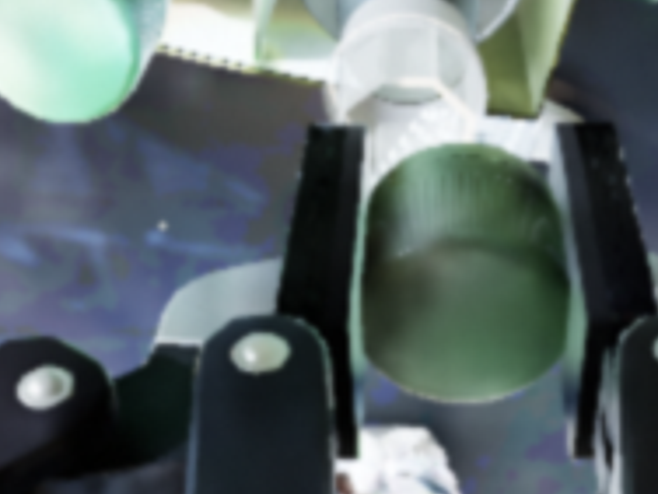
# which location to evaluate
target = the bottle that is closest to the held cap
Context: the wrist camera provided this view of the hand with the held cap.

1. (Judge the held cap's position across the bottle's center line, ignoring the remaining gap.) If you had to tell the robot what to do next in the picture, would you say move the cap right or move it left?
I'd say move it left.
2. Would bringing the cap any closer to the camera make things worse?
No
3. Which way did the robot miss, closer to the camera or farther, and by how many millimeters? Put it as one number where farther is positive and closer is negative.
+2.4 mm
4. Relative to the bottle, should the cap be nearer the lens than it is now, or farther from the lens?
Nearer
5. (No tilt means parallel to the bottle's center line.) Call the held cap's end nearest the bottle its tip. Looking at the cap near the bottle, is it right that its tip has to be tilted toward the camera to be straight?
Yes
